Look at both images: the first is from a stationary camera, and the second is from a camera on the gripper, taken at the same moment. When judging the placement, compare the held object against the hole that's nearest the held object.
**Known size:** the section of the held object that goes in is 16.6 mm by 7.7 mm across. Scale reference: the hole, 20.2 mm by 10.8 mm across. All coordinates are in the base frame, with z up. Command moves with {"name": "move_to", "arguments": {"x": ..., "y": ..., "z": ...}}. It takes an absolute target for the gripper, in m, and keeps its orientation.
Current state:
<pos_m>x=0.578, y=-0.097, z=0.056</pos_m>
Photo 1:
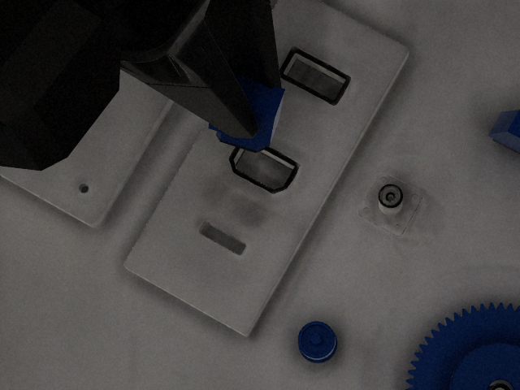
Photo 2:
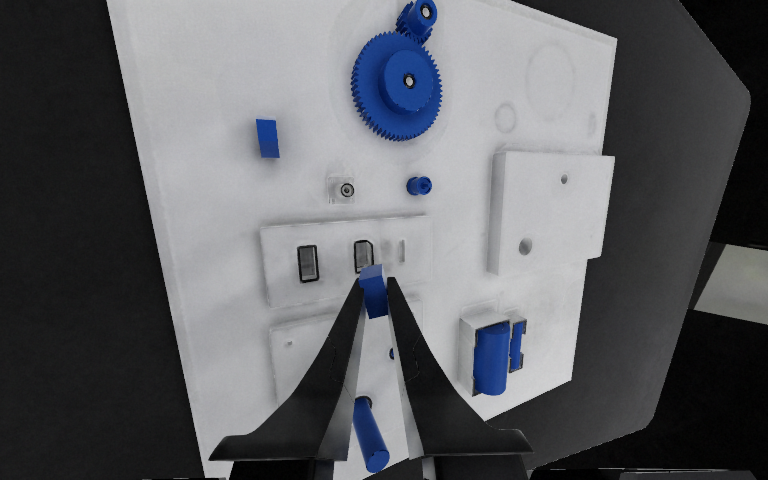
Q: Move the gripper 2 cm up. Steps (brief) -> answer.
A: Now at x=0.578, y=-0.097, z=0.056
Move by x=0.000, y=0.000, z=0.020
x: 0.578 + 0.000 = 0.578
y: -0.097 + 0.000 = -0.097
z: 0.056 + 0.020 = 0.076
Final answer: {"name": "move_to", "arguments": {"x": 0.578, "y": -0.097, "z": 0.076}}
